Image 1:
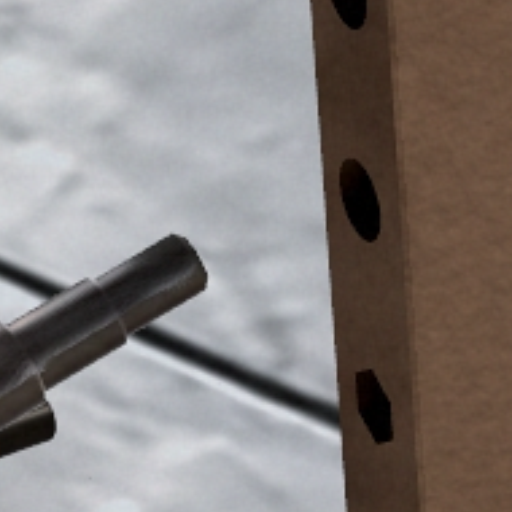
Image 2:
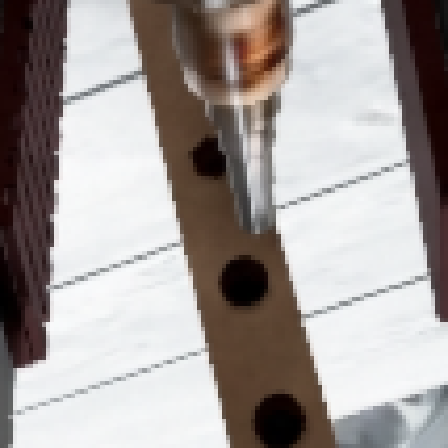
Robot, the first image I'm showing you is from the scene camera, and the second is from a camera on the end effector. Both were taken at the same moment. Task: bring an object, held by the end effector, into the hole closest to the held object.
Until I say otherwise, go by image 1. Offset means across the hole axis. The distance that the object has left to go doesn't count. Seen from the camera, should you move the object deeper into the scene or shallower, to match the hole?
Shallower
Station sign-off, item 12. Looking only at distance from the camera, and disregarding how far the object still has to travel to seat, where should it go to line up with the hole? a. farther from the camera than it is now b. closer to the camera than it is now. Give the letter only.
b
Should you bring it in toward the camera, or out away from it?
In toward the camera
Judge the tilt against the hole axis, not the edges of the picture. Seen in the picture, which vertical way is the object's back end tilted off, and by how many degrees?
Down, 14°
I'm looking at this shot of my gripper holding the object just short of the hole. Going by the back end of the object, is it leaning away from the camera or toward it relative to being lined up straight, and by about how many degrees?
Away from the camera, 12°
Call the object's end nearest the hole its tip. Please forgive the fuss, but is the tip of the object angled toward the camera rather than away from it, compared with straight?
Yes
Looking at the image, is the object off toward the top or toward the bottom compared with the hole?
It's off toward the bottom of the image.
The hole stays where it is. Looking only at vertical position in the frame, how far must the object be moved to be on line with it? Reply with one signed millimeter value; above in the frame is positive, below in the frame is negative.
+0.8 mm
